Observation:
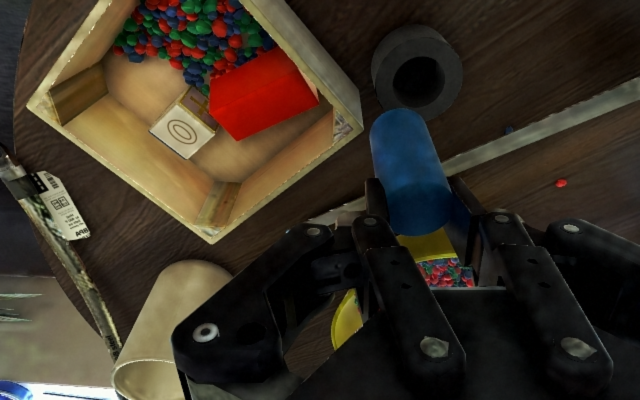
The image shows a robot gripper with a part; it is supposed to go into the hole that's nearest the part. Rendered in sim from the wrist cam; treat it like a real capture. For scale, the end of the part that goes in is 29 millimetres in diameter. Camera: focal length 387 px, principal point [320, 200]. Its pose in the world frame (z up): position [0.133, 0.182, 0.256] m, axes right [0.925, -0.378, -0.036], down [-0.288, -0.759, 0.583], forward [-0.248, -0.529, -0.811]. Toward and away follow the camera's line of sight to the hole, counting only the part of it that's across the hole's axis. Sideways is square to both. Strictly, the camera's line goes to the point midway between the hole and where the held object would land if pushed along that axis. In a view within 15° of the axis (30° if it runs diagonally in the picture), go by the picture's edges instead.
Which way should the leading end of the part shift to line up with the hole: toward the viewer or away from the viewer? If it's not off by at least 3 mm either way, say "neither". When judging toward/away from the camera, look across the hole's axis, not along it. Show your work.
Leading end at [397, 133], hole at [418, 83]
Gap along the axis ≈ 41.6 mm
Pushed straight in, it lands at [388, 102]
Its miss has a component of 5.9 px away from the viewer
Scale that way ≈ 1.59 px/mm
Offset = 5.9 / 1.59 = 3.7 mm
Final answer: toward
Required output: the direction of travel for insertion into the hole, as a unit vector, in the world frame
[0.00, 0.00, -1.00]
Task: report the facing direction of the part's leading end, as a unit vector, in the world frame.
[0.02, 0.07, -1.00]
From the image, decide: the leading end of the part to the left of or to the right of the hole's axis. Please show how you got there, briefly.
Leading end at [397, 133], hole at [418, 83]
Gap along the axis ≈ 41.6 mm
Pushed straight in, it lands at [388, 102]
Its miss has a component of 35.0 px to the left
Scale that way ≈ 1.77 px/mm
Offset = 35.0 / 1.77 = 19.8 mm
Final answer: left
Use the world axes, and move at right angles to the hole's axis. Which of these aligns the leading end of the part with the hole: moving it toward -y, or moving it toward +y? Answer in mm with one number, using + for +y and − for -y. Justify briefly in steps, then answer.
Move to the right ≈ 19.7 mm, along [1.00, 0.08, 0.00]
Move away from the viewer ≈ -3.7 mm, along [0.08, -1.00, 0.00]
y: 19.7 × 0.08 + -3.7 × -1.0 = 5.3 mm
Final answer: 5.3
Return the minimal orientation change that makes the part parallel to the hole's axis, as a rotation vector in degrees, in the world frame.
[-4, 1, 0]
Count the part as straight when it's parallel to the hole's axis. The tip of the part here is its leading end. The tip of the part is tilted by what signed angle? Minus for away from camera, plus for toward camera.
+4°
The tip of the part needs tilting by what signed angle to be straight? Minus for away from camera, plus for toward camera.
-4°
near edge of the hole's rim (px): [410, 59]
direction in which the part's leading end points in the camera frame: [0.02, -0.64, 0.77]
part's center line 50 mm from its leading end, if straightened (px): [413, 188]
